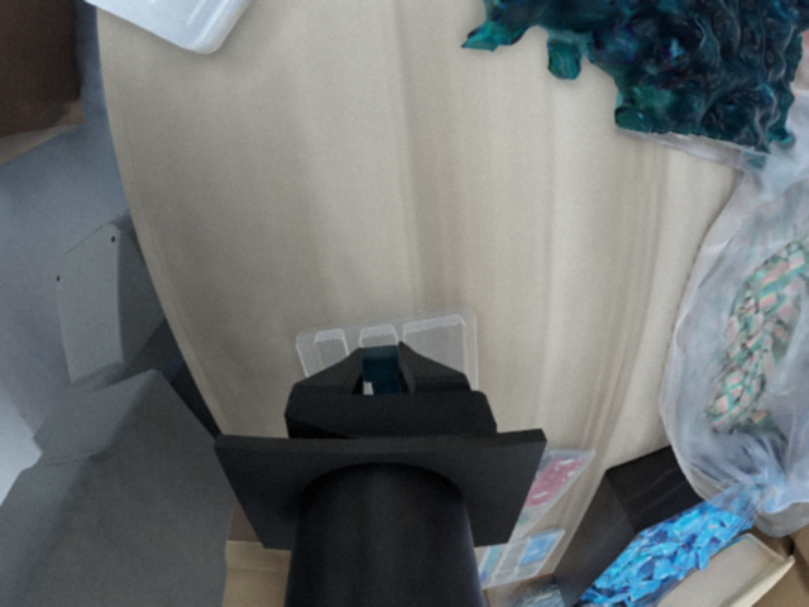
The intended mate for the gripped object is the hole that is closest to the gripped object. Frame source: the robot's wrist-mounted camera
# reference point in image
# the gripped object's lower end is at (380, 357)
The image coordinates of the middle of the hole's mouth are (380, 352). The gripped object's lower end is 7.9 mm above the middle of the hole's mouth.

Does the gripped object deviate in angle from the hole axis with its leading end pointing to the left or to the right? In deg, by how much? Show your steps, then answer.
Leading end at (380, 357)
10 mm back along its center line: (381, 370)
If it were straight, that would be at (381, 368)
The difference has a component of 0.2 px to the right
At about 1.87 px/mm, that's 0.2 / 1.87 = 0.1 mm
Its tail end leans asin(0.1 / 10) = 1° that way, so its leading end points to the left
Answer: Left, 1°

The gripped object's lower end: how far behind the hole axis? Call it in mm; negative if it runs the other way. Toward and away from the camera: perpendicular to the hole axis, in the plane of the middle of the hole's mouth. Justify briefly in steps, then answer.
Leading end at (380, 357), hole at (380, 352)
Gap along the axis ≈ 7.9 mm
Pushed straight in, it lands at (379, 349)
Its miss has a component of 3.3 px toward the viewer
Scale that way ≈ 1.43 px/mm
Offset = 3.3 / 1.43 = 2.3 mm
Answer: -2.3

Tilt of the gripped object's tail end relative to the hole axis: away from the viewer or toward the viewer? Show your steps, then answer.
If it were straight, the gripped object would be seen about 36° from end-on
It's seen about 45° from end-on
Its tail end leans 45 - 36 = 9° away from the viewer, so its leading end points toward the viewer
Answer: Away

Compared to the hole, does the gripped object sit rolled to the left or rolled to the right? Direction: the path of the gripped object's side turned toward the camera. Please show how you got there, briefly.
Across its leading end, its midline runs from (362, 359) to (398, 356)
Matched to the hole, that would run from (362, 360) to (398, 354)
So it's rolled about 6° to the right
Answer: Right
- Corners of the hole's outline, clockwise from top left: (357, 339), (396, 332), (402, 365), (365, 371)
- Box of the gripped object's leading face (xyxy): [360, 342, 398, 371]
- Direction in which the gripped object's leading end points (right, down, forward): [-0.12, -0.59, 0.80]
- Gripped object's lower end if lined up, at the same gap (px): (381, 360)
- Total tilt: 9°
